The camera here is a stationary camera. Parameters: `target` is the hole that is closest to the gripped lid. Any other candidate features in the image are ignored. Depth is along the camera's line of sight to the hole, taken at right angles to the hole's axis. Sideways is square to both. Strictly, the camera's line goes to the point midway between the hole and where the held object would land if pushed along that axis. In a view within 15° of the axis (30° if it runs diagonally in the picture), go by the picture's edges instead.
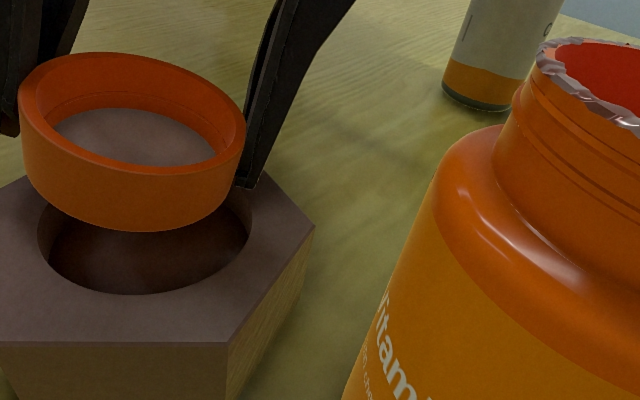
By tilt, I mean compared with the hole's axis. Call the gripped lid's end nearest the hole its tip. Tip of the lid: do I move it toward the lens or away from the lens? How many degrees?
Toward the lens, 5°
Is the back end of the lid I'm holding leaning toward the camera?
Yes.
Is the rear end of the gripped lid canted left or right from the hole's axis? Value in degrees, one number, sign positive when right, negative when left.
11
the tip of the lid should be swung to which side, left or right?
right
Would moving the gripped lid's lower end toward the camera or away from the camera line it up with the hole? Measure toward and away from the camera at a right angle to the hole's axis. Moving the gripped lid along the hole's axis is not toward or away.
Toward
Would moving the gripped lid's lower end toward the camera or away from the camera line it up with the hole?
Toward
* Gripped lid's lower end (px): (137, 164)
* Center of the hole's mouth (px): (152, 215)
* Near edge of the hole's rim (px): (162, 292)
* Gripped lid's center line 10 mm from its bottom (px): (141, 134)
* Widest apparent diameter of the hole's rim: 216 px
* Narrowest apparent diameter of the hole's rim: 135 px
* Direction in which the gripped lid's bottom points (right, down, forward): [-0.37, 0.71, 0.60]
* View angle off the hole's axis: 48°
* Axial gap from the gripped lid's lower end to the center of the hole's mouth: 6.8 mm
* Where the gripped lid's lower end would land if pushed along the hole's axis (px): (139, 184)
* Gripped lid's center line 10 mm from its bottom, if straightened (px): (133, 132)
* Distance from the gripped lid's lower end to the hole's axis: 13.4 mm
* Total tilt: 12°
